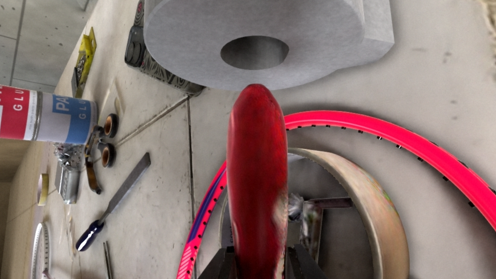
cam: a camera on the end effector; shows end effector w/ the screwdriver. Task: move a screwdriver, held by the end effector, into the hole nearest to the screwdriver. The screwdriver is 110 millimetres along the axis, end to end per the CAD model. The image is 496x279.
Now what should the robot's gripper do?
Swing the screwdriver's back end 3.0° nearer to the camera, pivoting on its leading end. Shift the screwdriver 5.9 mm further from the camera. Then slide it straight in.
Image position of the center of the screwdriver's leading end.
(255, 85)
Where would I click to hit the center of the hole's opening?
(255, 54)
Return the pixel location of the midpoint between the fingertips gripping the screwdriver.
(261, 261)
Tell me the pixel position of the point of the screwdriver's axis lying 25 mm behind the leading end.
(257, 158)
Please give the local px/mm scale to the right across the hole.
2.7
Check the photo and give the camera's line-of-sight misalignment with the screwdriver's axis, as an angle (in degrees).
71.1
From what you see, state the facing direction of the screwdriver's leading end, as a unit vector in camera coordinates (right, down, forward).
[-0.03, -0.99, 0.12]
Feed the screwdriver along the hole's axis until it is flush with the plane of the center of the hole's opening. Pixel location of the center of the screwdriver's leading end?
(254, 46)
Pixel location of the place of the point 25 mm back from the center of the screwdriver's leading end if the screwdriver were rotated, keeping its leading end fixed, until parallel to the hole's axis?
(257, 157)
